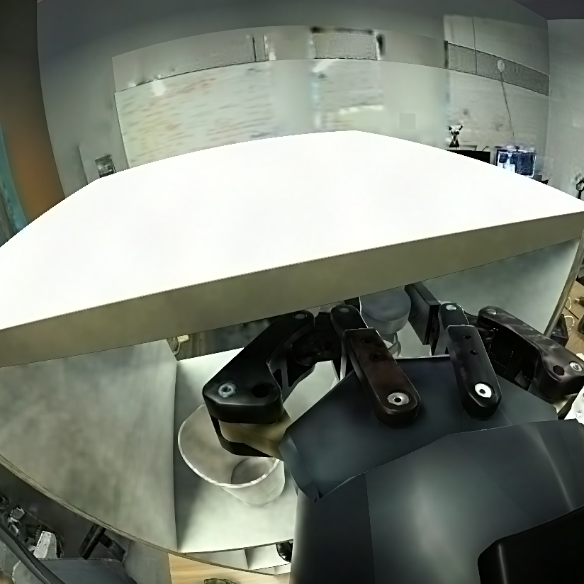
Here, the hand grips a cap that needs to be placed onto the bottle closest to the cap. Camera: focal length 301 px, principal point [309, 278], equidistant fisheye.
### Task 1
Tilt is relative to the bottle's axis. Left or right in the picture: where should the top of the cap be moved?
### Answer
Left
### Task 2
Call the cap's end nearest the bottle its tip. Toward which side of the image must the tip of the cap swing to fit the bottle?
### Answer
Right
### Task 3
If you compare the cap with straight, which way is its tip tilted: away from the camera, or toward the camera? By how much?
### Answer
Away from the camera, 10 degrees
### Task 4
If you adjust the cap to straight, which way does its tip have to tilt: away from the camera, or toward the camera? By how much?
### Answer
Toward the camera, 10 degrees
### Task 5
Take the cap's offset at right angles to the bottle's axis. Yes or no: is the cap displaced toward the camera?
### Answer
Yes
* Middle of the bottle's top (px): [380, 337]
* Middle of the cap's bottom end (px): [383, 314]
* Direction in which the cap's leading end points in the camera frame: [0.07, 0.73, 0.68]
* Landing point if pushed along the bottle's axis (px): [380, 343]
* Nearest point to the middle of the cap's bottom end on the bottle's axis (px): [383, 309]
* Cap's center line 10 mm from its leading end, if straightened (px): [384, 299]
